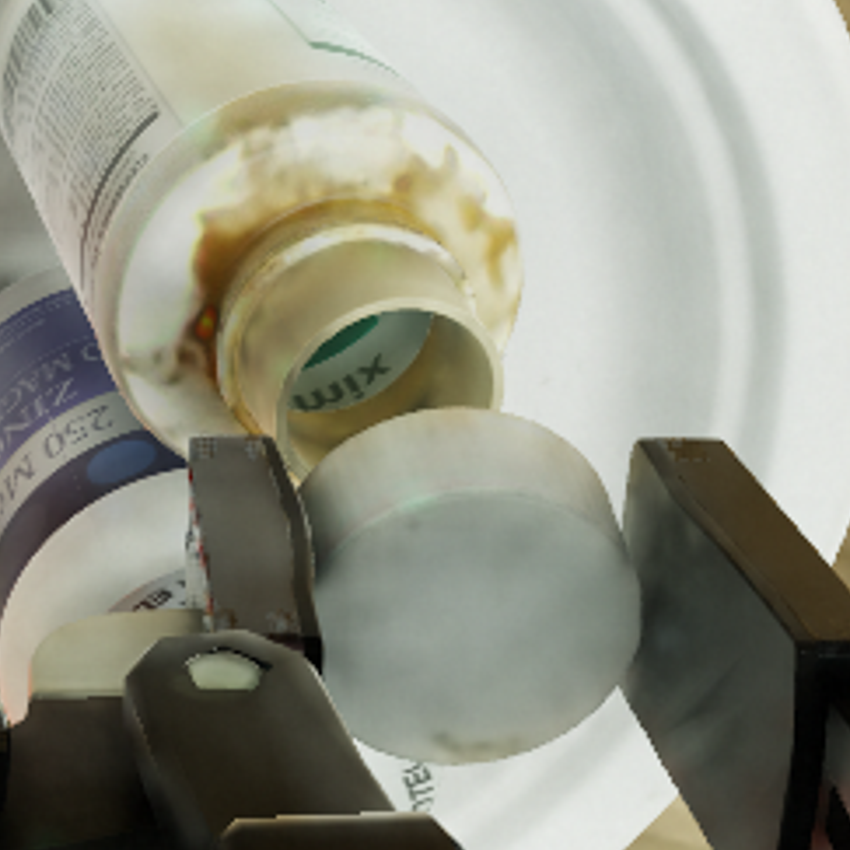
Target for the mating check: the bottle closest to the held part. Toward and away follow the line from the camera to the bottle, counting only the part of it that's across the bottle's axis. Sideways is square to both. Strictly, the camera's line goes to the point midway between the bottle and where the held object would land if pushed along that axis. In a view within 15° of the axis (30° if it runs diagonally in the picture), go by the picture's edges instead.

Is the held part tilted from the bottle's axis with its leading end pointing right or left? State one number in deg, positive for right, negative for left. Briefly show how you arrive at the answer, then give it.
Leading end at x=442, y=547
10 mm back along its center line: x=466, y=625
If it were straight, that would be at x=489, y=620
The difference has a component of 21.4 px left
At about 13.26 px/mm, that's 21.4 / 13.26 = 1.6 mm
Its back end leans asin(1.6 / 10) = 9° that way, so its leading end points right
=> 9

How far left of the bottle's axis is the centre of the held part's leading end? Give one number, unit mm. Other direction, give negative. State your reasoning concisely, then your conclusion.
Leading end at x=442, y=547, bottle at x=391, y=405
Gap along the axis ≈ 20.8 mm
Pushed straight on, it lands at x=360, y=419
Its miss has a component of 33.5 px left
Scale that way ≈ 11.36 px/mm
Offset = 33.5 / 11.36 = 2.9 mm
=> 2.9
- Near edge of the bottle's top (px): x=335, y=319
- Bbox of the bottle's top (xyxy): [275, 298, 505, 507]
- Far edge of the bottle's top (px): x=444, y=486
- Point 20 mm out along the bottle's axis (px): x=473, y=527
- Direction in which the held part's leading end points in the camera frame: [0.01, -0.49, 0.87]
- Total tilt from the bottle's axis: 10°
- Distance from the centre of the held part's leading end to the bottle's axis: 3.0 mm
